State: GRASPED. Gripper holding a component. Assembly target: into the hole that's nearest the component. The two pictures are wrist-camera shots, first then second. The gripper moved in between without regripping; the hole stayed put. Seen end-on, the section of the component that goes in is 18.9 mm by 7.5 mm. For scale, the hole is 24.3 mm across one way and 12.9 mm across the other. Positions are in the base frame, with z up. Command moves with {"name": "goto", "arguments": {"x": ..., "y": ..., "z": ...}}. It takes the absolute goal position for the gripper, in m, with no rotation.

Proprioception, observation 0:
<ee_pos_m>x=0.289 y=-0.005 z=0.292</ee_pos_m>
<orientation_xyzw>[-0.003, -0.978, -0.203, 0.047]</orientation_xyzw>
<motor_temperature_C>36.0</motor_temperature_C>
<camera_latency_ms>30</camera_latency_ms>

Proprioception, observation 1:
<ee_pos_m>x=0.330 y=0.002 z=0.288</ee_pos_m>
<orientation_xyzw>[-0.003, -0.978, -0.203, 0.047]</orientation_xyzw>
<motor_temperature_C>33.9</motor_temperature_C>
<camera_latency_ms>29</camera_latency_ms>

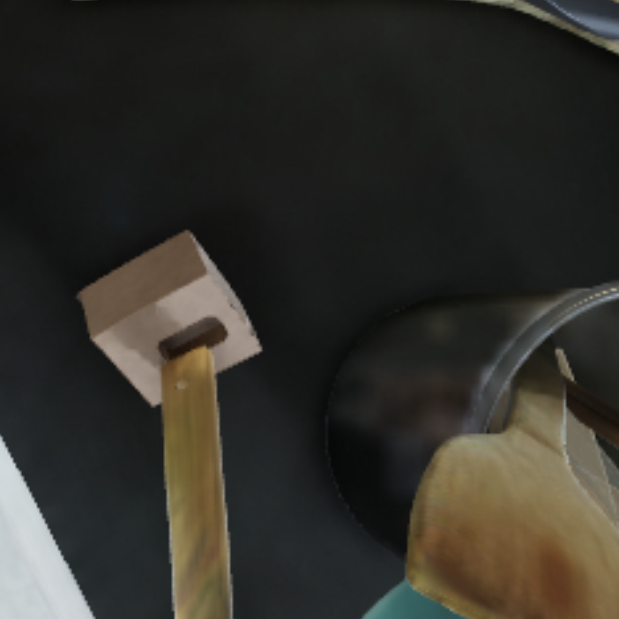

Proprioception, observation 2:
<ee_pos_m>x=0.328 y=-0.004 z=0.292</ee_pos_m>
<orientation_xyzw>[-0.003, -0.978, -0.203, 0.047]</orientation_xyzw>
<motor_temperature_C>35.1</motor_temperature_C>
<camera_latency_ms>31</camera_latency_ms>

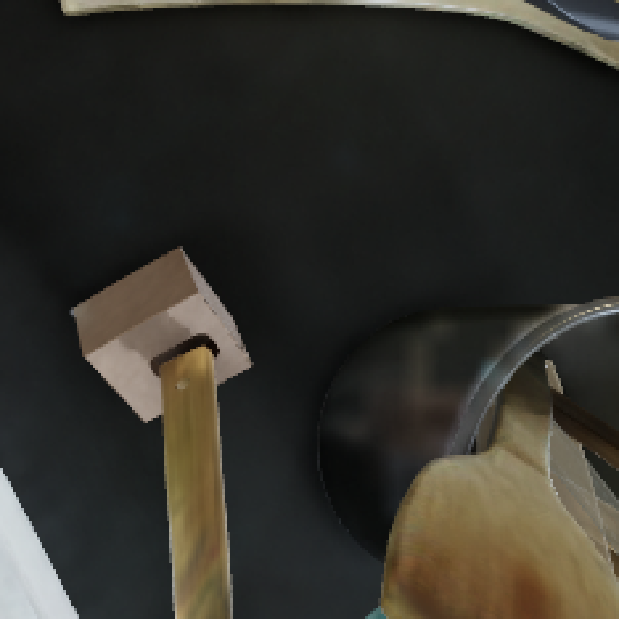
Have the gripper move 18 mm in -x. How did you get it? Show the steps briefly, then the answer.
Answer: Now at x=0.328 y=-0.004 z=0.292
Move by x=-0.018 y=0.000 z=0.000
x: 0.328 - 0.018 = 0.310
y: -0.004 + 0.000 = -0.004
z: 0.292 + 0.000 = 0.292
Answer: {"name": "goto", "arguments": {"x": 0.310, "y": -0.004, "z": 0.292}}
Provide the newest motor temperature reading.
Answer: 35.1 C
